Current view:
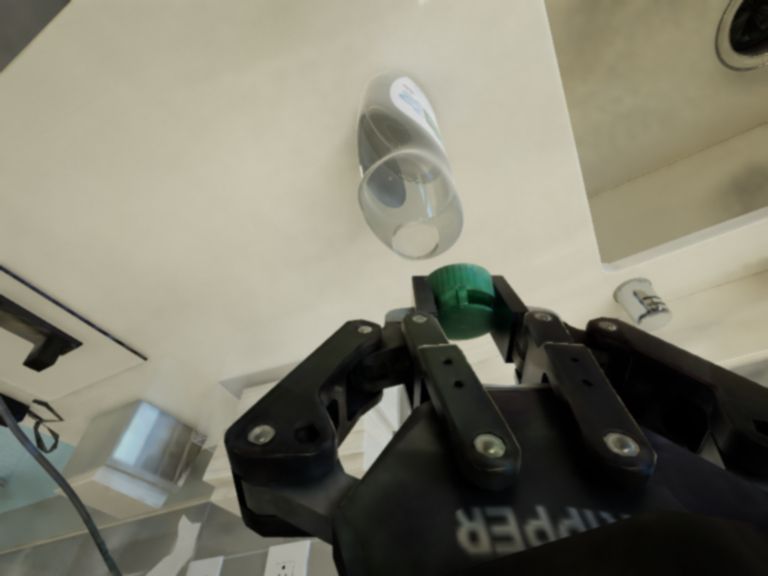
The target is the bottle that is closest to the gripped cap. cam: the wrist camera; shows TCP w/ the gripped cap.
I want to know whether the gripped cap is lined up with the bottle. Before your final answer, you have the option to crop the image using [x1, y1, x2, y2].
[320, 170, 540, 390]
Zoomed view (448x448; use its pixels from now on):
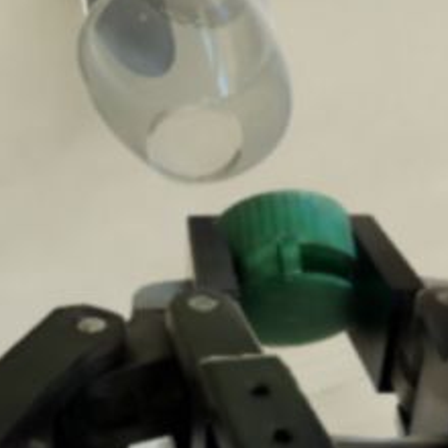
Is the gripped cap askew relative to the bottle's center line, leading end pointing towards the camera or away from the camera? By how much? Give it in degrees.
Towards, 14°
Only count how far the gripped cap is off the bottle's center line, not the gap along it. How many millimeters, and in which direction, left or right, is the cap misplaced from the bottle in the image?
15.5 mm, right
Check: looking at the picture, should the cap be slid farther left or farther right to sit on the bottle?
Farther left
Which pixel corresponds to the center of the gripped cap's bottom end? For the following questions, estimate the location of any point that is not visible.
[278, 231]
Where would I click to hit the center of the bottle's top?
[193, 139]
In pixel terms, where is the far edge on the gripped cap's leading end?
[283, 267]
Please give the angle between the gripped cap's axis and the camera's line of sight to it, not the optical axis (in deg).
56°
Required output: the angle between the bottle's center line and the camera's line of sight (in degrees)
34°
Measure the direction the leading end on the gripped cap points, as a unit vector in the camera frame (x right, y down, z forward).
[-0.01, -0.83, 0.56]
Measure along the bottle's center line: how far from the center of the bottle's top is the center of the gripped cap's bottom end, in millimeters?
36.1 mm
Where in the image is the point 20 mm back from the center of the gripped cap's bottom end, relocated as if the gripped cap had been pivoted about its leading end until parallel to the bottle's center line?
[293, 299]
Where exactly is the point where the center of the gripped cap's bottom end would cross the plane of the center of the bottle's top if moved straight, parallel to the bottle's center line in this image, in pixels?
[257, 136]
